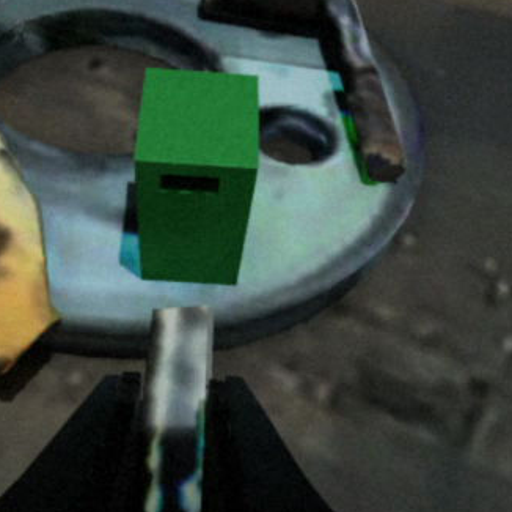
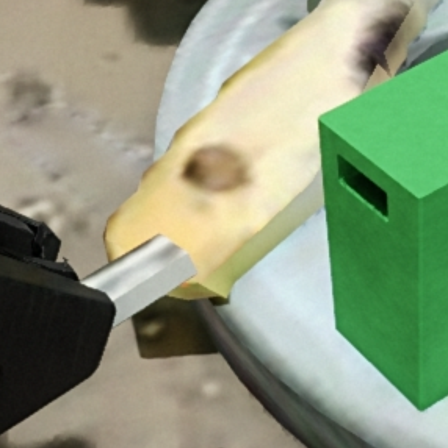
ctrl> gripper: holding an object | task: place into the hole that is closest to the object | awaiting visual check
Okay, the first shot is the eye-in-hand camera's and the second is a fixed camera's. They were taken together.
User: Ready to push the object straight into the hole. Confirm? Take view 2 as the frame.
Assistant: Not yet. Swing the object's tail end 4° up in the image and 4° towards the camera, pivoting on its leading end. Turn it 20° clockwise, as seen from its tail end. Shift the object 4.0 mm down in the image and 5.0 mm away from the camera. Then slide it straight in.
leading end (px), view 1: (183, 310)
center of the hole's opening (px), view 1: (189, 184)
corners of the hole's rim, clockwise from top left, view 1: (158, 174), (220, 178), (218, 195), (158, 191)
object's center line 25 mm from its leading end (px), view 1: (171, 473)
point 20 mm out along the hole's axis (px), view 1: (182, 273)
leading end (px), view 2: (179, 252)
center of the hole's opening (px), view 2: (362, 187)
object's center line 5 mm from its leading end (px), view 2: (147, 272)
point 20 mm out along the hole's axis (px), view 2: (247, 249)
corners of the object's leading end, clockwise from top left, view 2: (159, 231), (187, 250), (199, 274), (171, 253)
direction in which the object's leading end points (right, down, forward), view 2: [0.82, -0.53, 0.21]
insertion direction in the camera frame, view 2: [0.84, -0.46, 0.29]
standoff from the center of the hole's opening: 30.3 mm
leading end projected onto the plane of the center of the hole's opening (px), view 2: (363, 155)
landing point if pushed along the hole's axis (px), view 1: (193, 165)
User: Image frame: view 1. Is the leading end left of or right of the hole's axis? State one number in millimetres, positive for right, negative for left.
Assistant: 0.5
